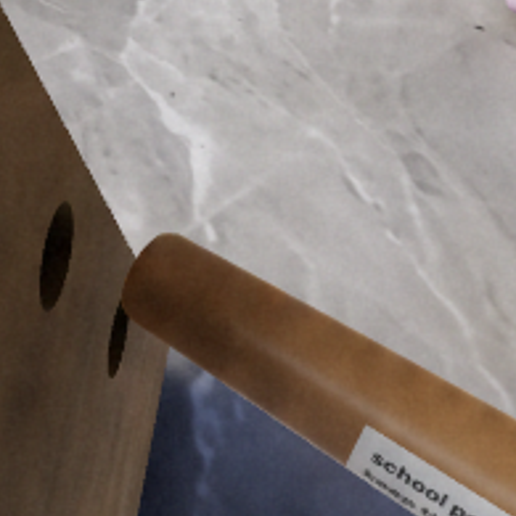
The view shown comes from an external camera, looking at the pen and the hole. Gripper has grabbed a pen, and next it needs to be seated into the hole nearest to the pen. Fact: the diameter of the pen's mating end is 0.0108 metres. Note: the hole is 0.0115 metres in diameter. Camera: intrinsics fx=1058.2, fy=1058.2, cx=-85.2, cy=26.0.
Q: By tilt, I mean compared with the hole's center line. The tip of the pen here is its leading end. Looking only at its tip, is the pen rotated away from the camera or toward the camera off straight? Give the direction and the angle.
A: Away from the camera, 6.7°
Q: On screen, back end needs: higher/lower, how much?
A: Higher, 19.5°
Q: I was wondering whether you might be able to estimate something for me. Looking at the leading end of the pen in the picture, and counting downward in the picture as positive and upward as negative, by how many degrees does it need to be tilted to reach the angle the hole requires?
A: +19.5°
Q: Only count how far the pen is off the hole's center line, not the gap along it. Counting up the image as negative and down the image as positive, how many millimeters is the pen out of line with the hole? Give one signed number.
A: -1 mm
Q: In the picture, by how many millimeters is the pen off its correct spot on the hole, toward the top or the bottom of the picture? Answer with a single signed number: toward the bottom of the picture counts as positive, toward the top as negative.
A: -1 mm
